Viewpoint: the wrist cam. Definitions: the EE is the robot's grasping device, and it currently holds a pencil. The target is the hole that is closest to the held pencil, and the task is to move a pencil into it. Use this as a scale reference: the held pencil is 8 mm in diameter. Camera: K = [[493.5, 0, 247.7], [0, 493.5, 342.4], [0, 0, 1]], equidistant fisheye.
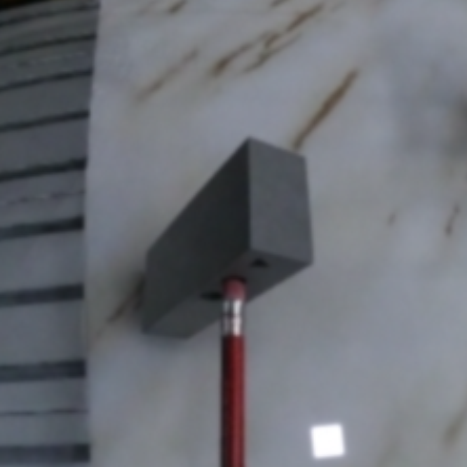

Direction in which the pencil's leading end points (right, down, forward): [-0.01, -0.94, 0.33]
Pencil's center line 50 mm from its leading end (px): (232, 433)
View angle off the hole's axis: 67 degrees
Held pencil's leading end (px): (233, 283)
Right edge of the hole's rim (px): (246, 281)
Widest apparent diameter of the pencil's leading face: 22 px
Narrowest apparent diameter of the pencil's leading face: 10 px
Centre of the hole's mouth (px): (233, 281)
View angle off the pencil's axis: 64 degrees
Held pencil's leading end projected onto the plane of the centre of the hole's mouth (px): (233, 281)
